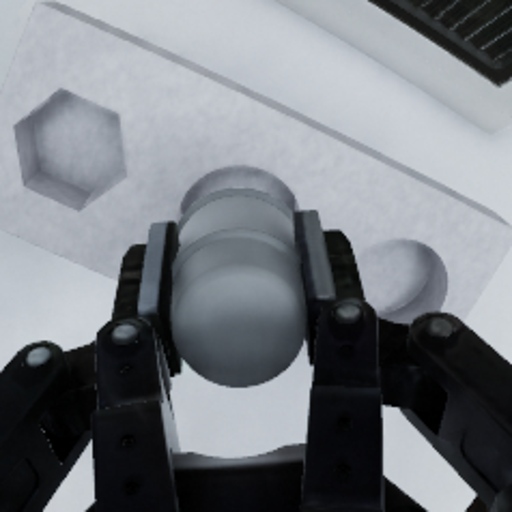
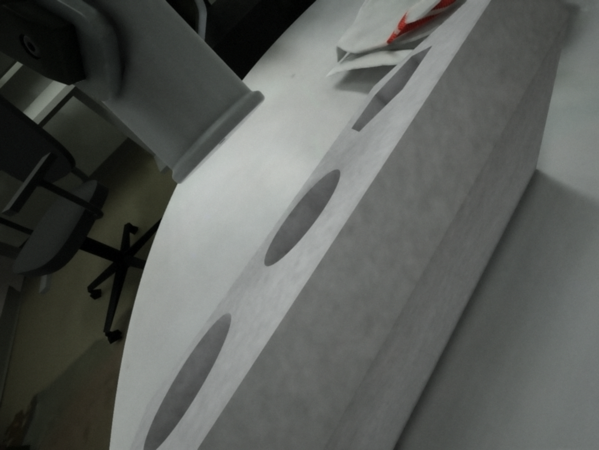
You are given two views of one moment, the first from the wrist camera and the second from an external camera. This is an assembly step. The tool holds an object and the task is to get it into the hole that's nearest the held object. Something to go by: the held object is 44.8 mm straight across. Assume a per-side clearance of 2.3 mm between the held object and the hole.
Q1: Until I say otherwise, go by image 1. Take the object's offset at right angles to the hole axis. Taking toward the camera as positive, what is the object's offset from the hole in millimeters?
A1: 6 mm
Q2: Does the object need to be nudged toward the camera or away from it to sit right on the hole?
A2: Away from it
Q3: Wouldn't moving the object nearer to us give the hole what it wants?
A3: No
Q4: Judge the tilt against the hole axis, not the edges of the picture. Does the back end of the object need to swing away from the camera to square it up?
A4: Yes
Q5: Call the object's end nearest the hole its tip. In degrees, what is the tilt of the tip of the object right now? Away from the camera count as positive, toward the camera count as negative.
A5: +11°
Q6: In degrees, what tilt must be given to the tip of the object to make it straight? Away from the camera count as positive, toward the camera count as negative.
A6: -11°
